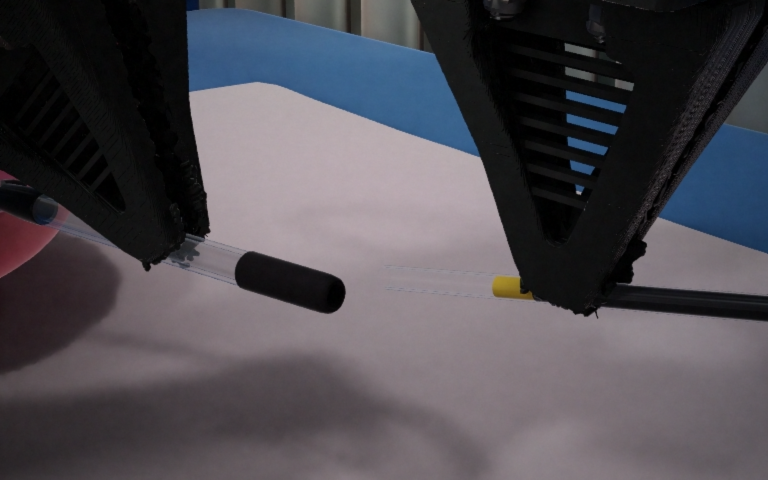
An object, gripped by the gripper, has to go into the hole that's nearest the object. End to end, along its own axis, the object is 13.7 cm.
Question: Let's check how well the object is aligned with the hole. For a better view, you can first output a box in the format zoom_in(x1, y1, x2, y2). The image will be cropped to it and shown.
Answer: zoom_in(300, 170, 510, 380)
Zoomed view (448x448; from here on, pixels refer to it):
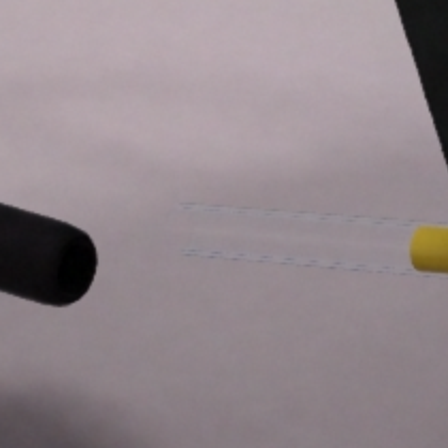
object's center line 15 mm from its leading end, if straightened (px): [291, 265]
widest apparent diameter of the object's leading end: 52 px
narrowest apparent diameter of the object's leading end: 30 px
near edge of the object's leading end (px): [164, 223]
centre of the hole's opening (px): [73, 269]
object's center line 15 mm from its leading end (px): [293, 237]
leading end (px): [178, 228]
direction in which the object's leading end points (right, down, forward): [-0.80, -0.05, 0.59]
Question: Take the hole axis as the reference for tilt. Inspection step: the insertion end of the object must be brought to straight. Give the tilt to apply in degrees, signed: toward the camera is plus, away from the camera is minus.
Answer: 4°
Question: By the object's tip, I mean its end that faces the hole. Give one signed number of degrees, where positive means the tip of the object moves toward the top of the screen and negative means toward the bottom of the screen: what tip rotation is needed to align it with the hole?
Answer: 11
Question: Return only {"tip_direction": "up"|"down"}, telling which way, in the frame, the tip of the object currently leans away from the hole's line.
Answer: {"tip_direction": "down"}
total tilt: 11°
